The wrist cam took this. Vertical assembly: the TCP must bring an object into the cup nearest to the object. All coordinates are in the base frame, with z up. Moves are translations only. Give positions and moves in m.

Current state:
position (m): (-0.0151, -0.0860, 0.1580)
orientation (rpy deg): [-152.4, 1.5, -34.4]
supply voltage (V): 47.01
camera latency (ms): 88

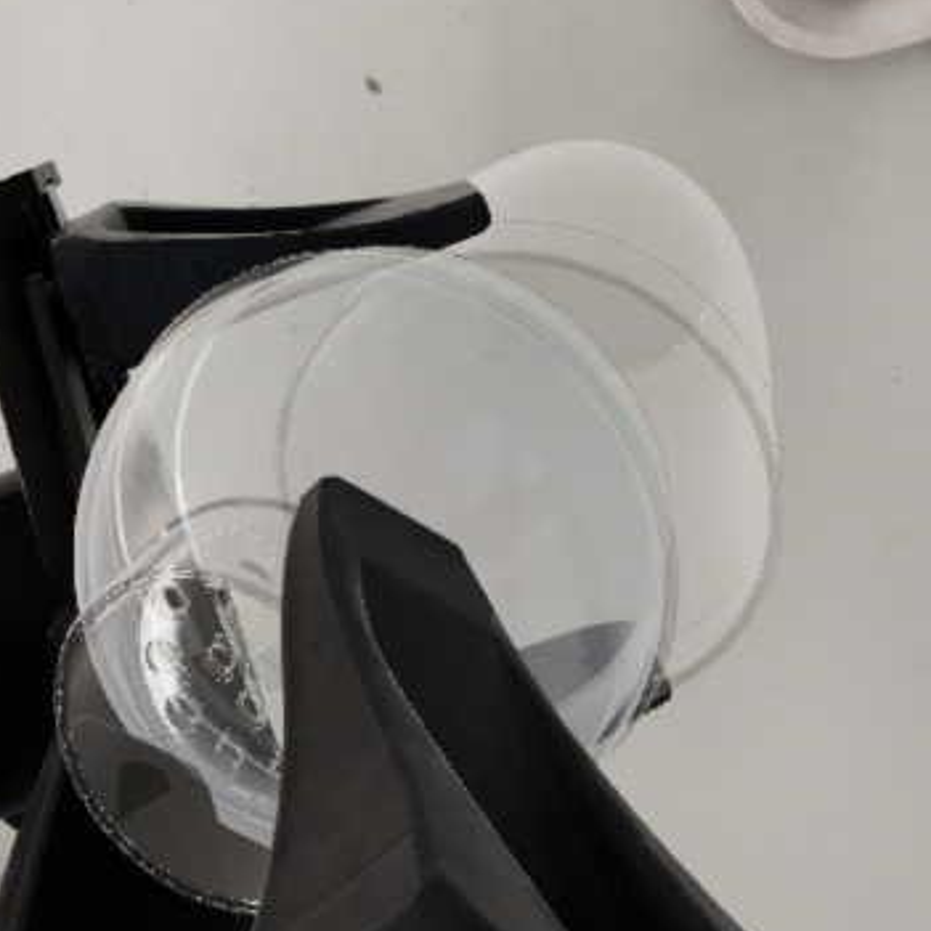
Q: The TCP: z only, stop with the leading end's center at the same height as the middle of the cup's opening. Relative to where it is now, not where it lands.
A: (0.0000, 0.0000, -0.0231)

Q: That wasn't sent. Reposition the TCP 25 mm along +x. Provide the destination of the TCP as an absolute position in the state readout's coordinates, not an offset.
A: (0.0099, -0.0860, 0.1580)
